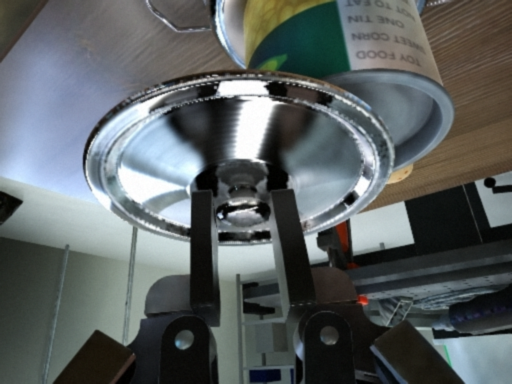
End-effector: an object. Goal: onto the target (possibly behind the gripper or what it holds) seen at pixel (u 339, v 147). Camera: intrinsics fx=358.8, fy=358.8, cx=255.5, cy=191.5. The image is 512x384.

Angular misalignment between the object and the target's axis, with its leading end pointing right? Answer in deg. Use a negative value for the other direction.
-1
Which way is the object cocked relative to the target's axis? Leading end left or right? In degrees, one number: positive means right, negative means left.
-1
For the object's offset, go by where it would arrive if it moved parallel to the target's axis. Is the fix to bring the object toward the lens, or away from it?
Toward the lens, 1.5 mm.
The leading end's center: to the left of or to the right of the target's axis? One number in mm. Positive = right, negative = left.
-33.8
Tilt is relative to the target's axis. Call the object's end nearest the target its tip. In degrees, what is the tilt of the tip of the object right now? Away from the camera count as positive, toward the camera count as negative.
+6°
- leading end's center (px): [242, 181]
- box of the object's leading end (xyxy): [111, 87, 368, 232]
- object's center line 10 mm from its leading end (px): [243, 206]
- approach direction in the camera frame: [-0.05, -0.91, 0.42]
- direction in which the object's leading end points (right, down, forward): [-0.05, -0.86, 0.51]
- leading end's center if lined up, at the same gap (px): [343, 168]
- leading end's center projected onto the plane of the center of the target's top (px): [241, 161]
